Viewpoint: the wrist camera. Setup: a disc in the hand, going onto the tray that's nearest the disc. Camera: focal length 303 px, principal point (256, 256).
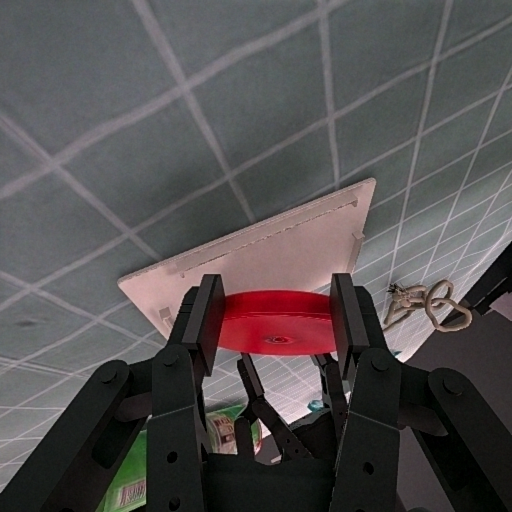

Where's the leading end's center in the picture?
(279, 319)

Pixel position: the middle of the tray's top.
(263, 278)

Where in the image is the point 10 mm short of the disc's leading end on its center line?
(279, 336)

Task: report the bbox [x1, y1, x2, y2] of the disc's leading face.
[198, 287, 362, 339]

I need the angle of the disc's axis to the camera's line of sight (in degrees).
73 degrees

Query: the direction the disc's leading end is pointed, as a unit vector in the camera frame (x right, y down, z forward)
[0.04, -0.87, 0.49]

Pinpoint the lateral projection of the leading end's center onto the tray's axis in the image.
(281, 313)

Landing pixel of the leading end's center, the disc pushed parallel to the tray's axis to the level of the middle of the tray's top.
(261, 285)

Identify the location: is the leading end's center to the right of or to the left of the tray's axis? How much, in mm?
left, 3 mm

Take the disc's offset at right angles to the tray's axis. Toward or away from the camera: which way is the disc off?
Away from the camera

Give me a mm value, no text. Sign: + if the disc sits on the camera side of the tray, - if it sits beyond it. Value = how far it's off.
-7

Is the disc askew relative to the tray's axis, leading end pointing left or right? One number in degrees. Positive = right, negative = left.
27

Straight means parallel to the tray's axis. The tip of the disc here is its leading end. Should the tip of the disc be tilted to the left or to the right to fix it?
The tip should be tilted to the left.

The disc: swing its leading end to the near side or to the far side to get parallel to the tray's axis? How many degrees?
far side, 1 degree
